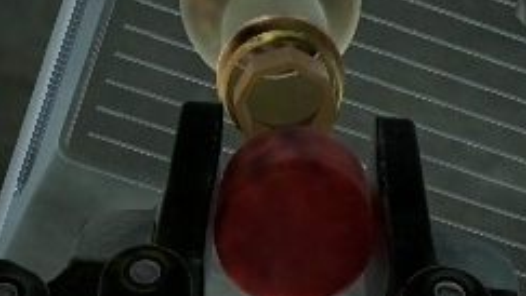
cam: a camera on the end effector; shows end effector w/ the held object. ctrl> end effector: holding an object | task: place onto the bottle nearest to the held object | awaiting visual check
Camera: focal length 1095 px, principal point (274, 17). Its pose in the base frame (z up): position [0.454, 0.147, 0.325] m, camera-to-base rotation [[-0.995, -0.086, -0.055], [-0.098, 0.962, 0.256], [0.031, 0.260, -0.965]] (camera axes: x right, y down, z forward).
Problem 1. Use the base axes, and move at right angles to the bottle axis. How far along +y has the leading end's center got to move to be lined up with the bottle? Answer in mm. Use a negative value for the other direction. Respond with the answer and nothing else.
-3.4
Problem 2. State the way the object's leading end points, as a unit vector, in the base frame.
[-0.02, -0.02, -1.00]
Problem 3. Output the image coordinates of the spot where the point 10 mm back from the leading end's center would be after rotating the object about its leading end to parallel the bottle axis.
(296, 225)
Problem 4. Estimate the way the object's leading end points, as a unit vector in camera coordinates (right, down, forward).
[-0.01, -0.27, 0.96]
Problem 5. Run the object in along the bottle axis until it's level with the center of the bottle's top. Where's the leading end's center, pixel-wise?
(285, 128)
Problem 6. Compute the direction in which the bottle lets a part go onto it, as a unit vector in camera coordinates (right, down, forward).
[-0.03, -0.26, 0.97]
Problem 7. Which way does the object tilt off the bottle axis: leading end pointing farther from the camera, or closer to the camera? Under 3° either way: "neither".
neither
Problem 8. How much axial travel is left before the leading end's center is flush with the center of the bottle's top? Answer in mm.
31.0 mm
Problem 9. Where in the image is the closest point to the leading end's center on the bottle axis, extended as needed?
(293, 177)
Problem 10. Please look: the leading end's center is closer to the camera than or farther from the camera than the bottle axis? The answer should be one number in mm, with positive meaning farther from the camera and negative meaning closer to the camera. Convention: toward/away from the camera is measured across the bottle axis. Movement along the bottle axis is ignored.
3.4
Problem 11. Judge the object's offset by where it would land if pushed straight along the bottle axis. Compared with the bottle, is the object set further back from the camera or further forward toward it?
Further back
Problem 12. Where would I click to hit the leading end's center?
(293, 197)
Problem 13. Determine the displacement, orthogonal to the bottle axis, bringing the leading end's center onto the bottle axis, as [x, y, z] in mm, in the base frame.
[0.3, -3.4, 0.0]
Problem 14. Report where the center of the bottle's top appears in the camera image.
(285, 111)
